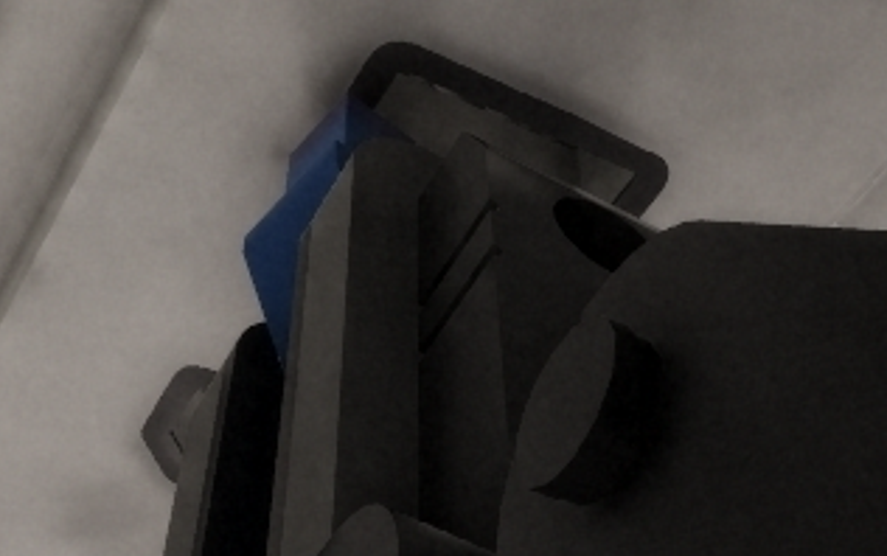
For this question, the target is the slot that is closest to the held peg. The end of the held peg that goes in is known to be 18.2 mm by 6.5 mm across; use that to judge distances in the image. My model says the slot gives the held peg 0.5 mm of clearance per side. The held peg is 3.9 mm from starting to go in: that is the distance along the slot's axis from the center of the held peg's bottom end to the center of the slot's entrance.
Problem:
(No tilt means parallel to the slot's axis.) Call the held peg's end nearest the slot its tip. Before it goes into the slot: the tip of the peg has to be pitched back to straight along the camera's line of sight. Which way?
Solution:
Toward the lens
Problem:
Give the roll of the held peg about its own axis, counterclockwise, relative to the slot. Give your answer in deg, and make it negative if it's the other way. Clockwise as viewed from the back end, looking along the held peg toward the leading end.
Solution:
-11
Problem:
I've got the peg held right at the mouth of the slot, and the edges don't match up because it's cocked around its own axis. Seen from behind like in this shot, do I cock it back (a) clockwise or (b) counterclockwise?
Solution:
b
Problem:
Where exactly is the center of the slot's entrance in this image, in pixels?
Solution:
(496, 159)
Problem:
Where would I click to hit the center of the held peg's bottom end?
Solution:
(420, 197)
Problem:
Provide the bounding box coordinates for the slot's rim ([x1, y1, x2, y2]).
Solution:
[350, 67, 640, 243]
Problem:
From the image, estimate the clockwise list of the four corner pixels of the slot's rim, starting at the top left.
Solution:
(400, 67), (640, 174), (584, 243), (350, 143)
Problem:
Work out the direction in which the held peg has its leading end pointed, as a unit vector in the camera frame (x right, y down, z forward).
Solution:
[0.00, -0.56, 0.83]
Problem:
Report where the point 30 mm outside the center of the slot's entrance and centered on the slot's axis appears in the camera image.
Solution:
(506, 483)
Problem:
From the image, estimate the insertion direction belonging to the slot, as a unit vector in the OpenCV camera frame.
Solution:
[0.02, -0.68, 0.73]
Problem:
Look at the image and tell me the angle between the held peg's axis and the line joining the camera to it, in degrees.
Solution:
31
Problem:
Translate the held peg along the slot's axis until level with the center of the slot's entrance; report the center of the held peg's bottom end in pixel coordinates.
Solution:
(421, 162)
